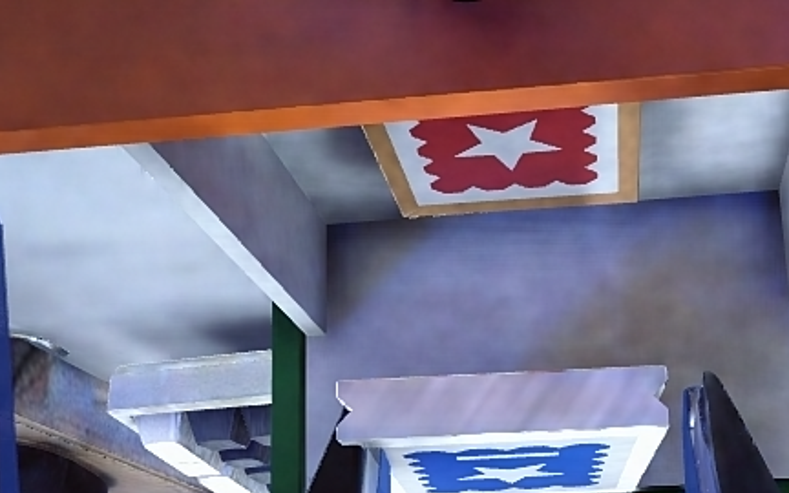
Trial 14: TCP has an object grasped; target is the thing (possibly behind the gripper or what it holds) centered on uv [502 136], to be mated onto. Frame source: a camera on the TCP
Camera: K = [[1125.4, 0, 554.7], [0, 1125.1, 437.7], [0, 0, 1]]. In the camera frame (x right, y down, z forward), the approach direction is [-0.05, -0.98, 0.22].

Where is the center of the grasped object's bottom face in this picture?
(507, 418)
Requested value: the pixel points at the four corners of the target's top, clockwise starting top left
(321, 45), (645, 23), (635, 203), (398, 218)
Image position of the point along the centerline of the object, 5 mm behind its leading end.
(509, 462)
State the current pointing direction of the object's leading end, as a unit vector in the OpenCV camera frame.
[-0.05, -0.98, 0.20]
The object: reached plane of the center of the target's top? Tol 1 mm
No
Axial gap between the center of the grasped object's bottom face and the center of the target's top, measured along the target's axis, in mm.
32.2 mm
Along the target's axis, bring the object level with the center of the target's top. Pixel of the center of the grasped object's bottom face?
(497, 156)
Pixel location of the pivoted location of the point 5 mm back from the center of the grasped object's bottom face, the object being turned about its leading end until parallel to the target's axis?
(509, 462)
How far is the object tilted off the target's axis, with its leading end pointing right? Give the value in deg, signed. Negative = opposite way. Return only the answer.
0
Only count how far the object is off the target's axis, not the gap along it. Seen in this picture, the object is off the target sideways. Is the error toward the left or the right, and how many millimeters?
Toward the left, 0.6 mm
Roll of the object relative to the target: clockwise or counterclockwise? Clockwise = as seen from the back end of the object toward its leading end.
Clockwise
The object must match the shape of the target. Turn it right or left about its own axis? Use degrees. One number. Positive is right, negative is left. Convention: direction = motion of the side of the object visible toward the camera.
-3
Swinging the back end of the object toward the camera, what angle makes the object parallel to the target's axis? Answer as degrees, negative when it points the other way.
1
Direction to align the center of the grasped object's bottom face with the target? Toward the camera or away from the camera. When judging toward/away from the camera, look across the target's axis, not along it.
Toward
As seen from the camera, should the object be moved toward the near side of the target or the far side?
near
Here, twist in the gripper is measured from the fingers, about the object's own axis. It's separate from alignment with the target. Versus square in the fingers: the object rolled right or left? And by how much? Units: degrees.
Right, 1°
